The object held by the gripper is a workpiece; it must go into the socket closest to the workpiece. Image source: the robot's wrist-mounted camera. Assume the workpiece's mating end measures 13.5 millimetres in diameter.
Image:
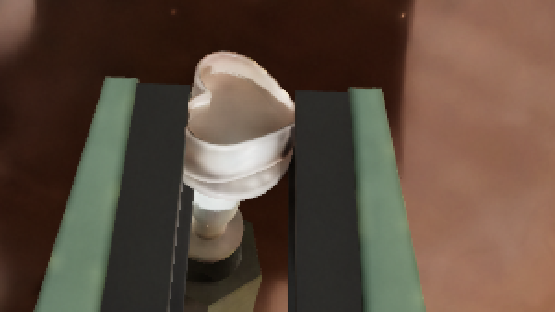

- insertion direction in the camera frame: [-0.17, 0.84, 0.51]
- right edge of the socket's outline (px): (241, 256)
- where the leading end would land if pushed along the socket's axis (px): (202, 248)
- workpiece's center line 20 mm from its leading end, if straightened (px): (222, 149)
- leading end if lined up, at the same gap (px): (206, 228)
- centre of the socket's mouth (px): (202, 248)
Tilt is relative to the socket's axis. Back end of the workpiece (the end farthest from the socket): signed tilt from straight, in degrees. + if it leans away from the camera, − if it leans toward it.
-16°
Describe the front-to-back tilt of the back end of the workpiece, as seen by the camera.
Leaning toward the camera
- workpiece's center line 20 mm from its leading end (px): (219, 176)
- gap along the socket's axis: 5.5 mm
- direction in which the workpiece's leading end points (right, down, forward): [-0.16, 0.67, 0.73]
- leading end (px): (206, 228)
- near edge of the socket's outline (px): (195, 282)
